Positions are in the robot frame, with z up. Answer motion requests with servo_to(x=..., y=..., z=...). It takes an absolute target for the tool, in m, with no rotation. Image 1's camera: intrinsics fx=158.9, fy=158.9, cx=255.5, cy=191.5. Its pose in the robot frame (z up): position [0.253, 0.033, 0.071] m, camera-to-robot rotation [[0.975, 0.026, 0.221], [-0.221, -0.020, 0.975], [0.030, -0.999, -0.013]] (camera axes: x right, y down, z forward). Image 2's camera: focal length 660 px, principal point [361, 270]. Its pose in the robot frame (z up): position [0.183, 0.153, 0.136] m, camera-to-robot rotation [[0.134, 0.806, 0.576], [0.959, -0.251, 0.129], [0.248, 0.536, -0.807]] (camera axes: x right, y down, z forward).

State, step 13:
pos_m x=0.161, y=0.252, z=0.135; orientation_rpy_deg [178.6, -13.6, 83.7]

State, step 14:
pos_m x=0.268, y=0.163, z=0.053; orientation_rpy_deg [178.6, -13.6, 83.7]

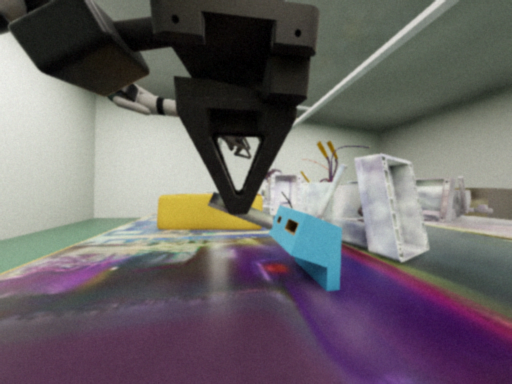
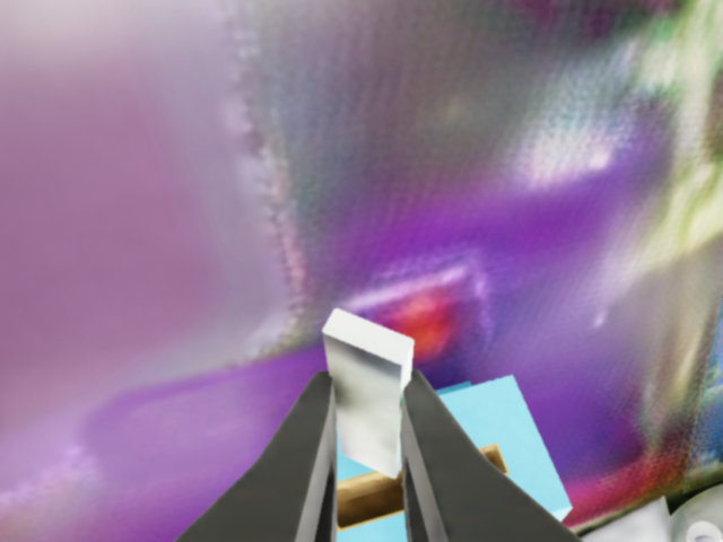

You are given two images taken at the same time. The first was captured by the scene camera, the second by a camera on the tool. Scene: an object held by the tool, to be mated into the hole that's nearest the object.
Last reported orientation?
[178.6, -13.6, 83.7]

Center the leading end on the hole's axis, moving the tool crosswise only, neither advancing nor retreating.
servo_to(x=0.269, y=0.161, z=0.056)

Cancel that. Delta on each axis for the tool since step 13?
x=0.107, y=-0.089, z=-0.082
